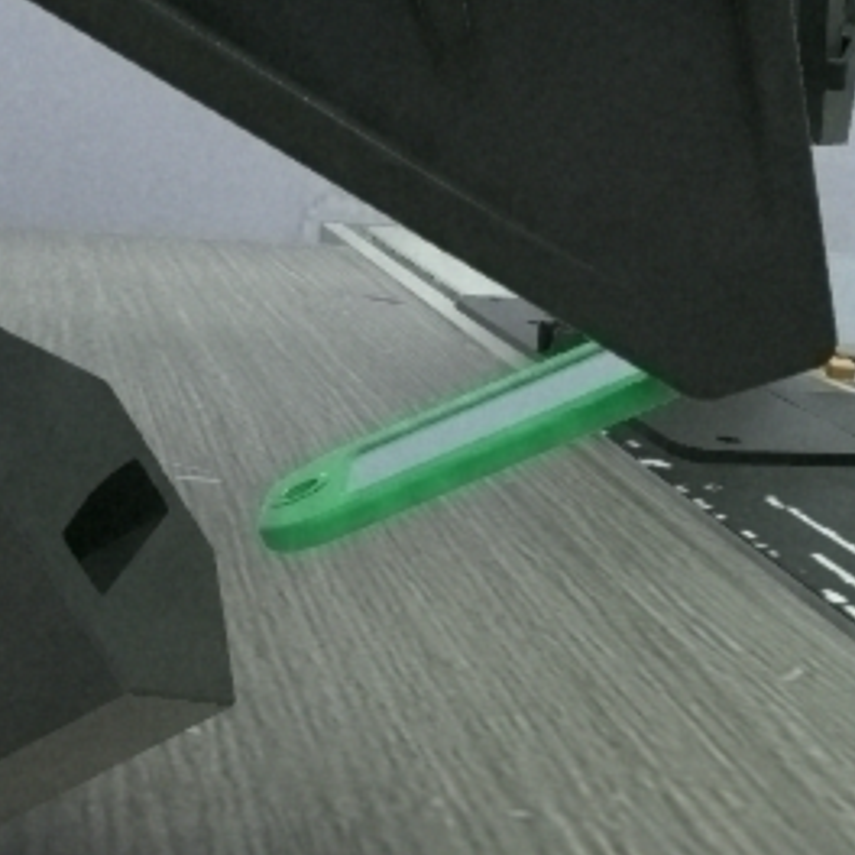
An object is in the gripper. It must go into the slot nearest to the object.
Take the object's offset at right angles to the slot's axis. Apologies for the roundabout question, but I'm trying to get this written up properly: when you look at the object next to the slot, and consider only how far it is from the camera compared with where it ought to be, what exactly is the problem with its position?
It's too close to the camera

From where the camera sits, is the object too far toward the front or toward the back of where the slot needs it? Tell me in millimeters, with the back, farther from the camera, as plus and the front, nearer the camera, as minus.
-3 mm

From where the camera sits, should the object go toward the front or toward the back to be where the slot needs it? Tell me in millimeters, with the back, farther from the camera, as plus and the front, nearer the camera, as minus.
+3 mm

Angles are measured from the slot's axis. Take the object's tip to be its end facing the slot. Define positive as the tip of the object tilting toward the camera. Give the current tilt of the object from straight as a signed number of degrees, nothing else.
5

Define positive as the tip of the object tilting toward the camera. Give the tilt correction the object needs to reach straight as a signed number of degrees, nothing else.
-5

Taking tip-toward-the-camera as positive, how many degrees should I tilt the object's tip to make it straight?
-5 degrees

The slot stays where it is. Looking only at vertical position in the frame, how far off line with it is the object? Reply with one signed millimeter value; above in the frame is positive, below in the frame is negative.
-6 mm

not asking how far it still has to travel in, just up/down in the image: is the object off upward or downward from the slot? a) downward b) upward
a

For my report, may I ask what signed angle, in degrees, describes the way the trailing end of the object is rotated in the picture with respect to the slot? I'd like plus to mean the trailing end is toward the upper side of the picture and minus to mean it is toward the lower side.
-5°

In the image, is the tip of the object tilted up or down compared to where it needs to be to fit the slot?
up
